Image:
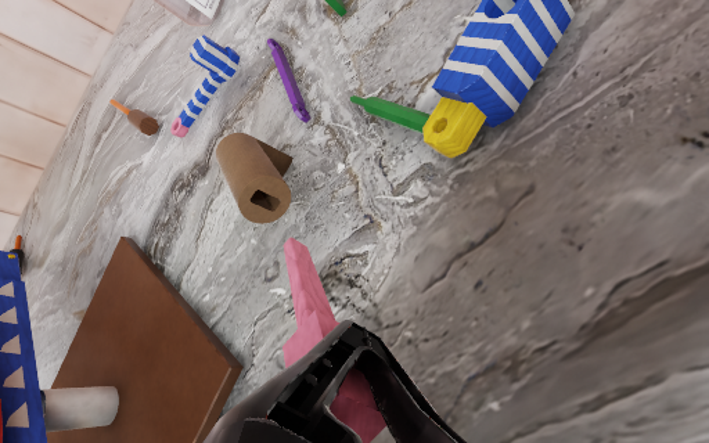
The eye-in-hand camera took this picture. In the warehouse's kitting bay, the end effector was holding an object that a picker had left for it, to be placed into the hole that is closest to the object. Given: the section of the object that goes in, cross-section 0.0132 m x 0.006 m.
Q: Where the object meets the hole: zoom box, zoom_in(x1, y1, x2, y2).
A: zoom_in(200, 140, 390, 330)
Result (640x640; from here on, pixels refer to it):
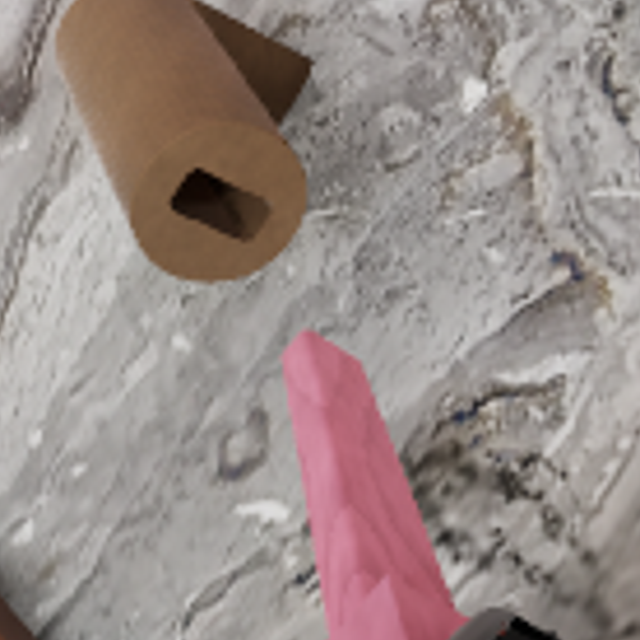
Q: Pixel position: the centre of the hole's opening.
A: (222, 206)
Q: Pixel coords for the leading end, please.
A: (320, 359)
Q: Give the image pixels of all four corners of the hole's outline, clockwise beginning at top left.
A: (192, 165), (276, 205), (249, 244), (165, 207)
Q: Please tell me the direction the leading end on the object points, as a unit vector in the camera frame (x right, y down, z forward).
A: [-0.26, -0.43, 0.86]
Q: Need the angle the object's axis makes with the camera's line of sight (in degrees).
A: 30
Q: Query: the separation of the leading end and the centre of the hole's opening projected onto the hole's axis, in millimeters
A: 31.9
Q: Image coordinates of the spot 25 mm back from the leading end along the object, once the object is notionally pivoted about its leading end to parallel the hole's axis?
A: (389, 478)
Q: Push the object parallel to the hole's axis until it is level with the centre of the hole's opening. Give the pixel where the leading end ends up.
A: (250, 238)
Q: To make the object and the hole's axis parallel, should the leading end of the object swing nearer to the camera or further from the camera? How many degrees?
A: 10° nearer
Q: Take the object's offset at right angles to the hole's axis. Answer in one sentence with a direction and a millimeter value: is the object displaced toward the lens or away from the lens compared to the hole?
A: It is displaced 7.1 mm away from the lens.
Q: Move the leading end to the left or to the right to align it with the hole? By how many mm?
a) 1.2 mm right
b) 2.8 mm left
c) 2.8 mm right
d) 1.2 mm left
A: d
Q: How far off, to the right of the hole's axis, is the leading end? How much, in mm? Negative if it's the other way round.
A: 1.2
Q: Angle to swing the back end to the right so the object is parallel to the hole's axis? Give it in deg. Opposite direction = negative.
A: 7
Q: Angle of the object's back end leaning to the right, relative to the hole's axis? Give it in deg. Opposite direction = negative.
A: -7
